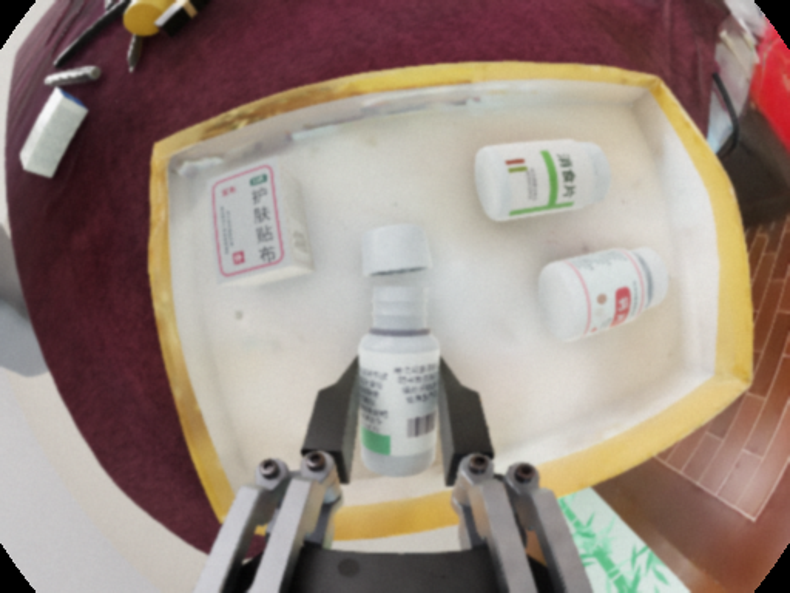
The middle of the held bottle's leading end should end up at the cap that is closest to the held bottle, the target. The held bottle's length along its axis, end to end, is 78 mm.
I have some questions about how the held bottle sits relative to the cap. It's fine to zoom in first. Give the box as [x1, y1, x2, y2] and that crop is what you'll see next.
[240, 250, 490, 500]
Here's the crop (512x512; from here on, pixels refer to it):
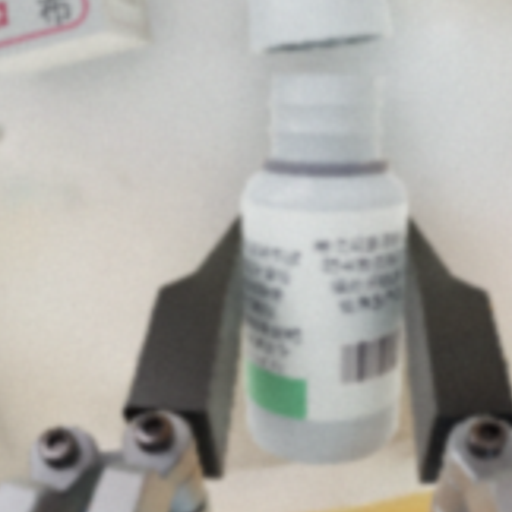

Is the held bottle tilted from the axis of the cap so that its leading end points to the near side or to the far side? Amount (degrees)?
1° to the far side

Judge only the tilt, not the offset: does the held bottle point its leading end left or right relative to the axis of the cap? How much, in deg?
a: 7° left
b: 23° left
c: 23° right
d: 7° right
d

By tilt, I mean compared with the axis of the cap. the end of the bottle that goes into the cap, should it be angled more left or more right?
left
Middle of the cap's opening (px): (322, 44)
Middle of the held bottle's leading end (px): (326, 76)
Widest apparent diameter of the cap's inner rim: 127 px
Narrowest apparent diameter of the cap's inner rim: 8 px
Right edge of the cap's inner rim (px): (385, 36)
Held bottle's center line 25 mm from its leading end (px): (324, 200)
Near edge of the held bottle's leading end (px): (325, 74)
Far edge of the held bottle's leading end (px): (326, 77)
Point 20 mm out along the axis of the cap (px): (333, 142)
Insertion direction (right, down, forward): [-0.12, -0.99, -0.01]
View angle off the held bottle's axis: 89°
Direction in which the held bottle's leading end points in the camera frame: [0.01, -1.00, 0.00]
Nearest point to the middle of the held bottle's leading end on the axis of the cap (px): (325, 76)
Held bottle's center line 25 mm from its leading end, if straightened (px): (340, 199)
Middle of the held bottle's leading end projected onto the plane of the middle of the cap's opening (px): (322, 43)
